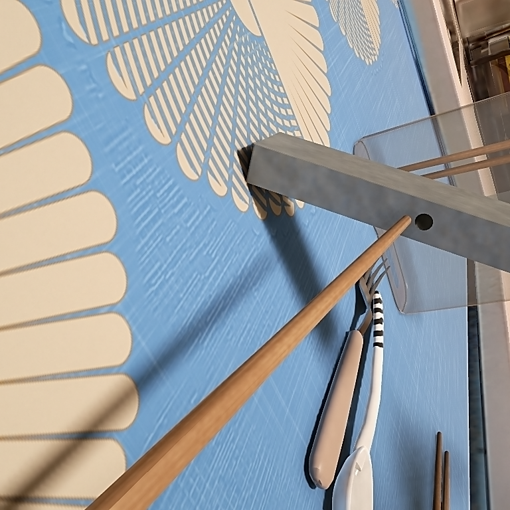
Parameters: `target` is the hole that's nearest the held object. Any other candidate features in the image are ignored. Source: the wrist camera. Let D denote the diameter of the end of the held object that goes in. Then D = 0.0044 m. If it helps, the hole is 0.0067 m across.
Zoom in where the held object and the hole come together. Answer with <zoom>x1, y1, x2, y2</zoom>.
<zoom>360, 160, 460, 260</zoom>
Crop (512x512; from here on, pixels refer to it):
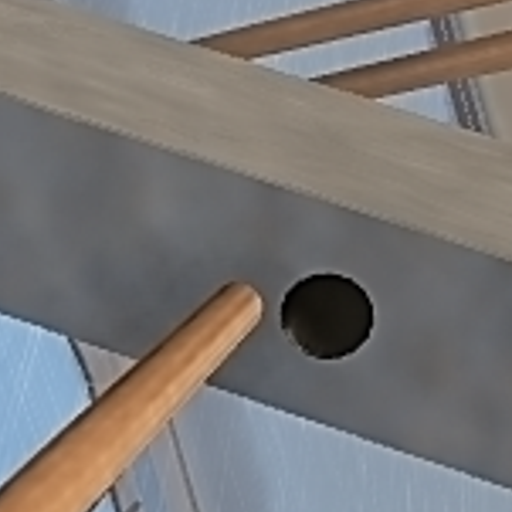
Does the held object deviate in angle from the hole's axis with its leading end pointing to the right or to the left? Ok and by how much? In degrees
right, 9 degrees
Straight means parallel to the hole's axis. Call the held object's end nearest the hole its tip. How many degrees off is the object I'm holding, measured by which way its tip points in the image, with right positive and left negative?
9°
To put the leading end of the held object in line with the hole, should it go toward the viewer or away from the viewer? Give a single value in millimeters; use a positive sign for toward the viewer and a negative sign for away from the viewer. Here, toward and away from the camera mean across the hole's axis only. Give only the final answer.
-0.2
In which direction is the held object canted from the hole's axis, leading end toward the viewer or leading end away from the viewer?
toward
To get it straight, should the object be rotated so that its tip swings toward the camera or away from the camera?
Away from the camera
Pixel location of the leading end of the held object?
(241, 301)
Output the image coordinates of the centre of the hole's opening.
(326, 316)
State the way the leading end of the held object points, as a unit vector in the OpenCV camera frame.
[0.54, -0.38, 0.76]
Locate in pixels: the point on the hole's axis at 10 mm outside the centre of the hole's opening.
(311, 357)
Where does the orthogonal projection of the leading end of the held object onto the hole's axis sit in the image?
(320, 333)
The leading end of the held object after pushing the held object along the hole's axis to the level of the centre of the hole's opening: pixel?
(249, 285)
